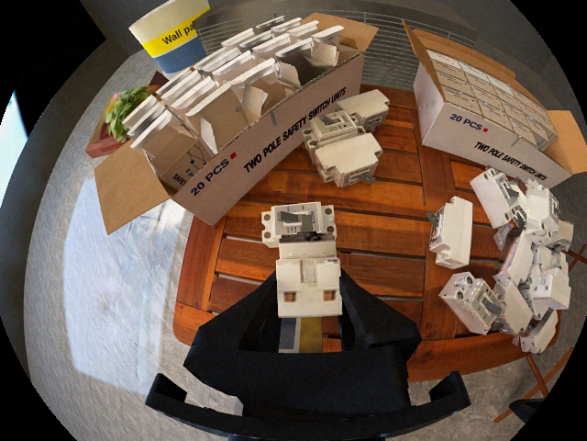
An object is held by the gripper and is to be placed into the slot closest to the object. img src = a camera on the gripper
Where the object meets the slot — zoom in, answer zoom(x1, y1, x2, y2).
zoom(220, 211, 450, 441)
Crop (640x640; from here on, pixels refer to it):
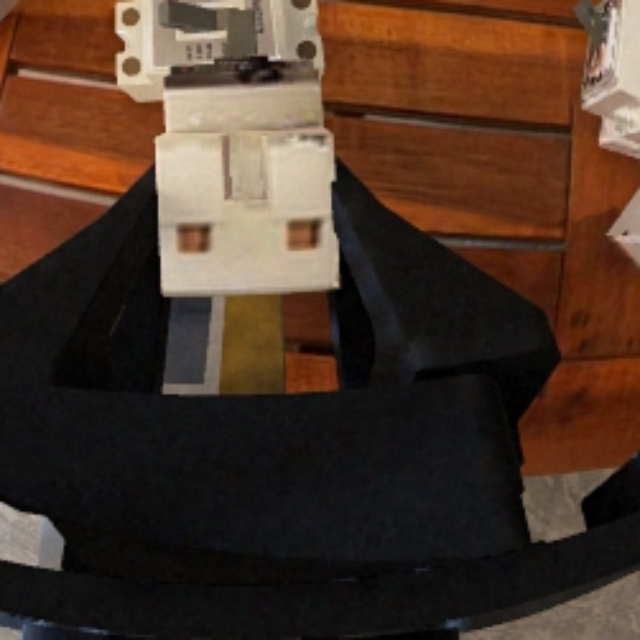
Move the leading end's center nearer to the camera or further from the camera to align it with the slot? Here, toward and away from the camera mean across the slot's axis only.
Further
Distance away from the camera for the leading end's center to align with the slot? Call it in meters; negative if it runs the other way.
0.0108
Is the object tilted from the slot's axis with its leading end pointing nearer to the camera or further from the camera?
Nearer
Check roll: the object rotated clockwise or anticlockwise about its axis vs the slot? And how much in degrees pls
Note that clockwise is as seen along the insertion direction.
Anticlockwise, 1 degree
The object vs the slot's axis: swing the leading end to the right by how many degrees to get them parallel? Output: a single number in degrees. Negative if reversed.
1
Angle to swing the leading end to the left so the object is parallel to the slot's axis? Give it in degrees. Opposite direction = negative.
-1
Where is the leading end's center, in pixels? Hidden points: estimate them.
[253, 246]
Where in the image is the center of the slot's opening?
[154, 296]
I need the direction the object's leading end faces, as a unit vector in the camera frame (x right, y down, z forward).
[0.06, 0.99, -0.11]
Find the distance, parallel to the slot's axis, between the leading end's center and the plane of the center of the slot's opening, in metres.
0.0208 m
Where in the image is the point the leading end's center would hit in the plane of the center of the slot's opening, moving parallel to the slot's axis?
[255, 309]
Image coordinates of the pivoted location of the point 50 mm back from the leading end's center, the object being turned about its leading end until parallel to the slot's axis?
[245, 61]
